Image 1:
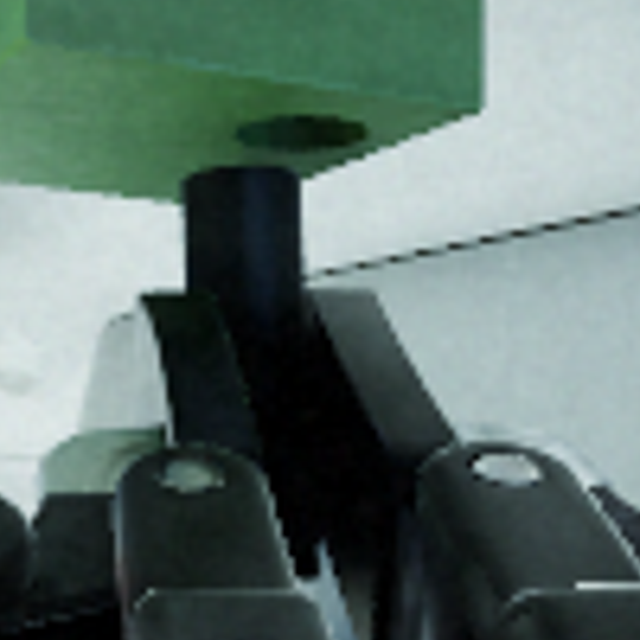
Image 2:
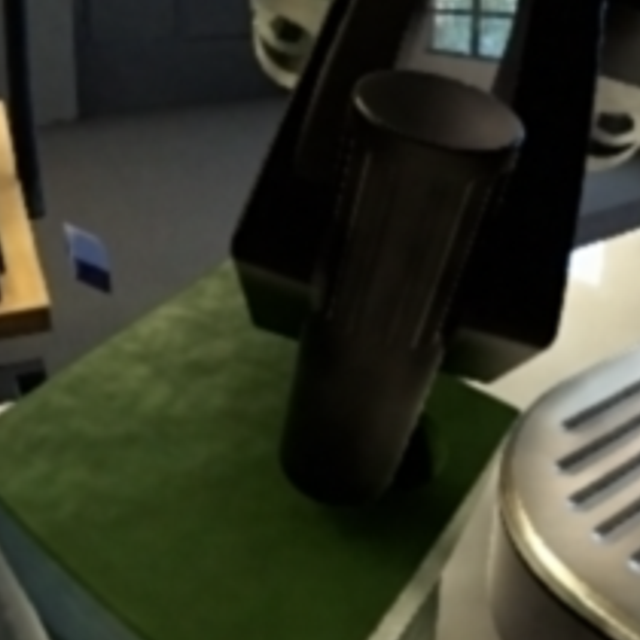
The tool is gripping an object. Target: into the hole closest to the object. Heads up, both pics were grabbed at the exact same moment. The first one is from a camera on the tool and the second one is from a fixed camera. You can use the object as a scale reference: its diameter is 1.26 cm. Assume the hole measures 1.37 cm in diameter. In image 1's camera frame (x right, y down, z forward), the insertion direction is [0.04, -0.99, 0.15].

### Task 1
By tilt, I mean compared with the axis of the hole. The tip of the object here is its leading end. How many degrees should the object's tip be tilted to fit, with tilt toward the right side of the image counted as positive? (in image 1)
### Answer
3°

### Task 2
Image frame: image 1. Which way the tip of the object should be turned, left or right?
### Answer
It should be turned to the right.

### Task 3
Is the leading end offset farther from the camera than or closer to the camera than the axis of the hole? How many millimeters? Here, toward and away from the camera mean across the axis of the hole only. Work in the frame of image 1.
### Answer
5.5 mm farther

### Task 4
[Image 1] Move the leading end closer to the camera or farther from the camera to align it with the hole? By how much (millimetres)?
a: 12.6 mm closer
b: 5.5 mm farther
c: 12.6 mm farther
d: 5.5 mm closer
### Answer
d

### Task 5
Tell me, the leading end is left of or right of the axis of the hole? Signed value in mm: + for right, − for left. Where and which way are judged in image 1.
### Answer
-6.1

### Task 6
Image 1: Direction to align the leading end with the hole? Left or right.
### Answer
right
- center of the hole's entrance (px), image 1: (300, 134)
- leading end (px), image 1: (240, 178)
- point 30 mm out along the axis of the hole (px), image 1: (297, 427)
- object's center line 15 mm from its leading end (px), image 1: (246, 318)
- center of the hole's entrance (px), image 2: (389, 442)
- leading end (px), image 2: (336, 458)
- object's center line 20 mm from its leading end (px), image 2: (375, 329)
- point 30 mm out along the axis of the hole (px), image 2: (444, 239)
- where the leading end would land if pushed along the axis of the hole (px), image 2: (333, 474)
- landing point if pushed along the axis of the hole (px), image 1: (240, 148)
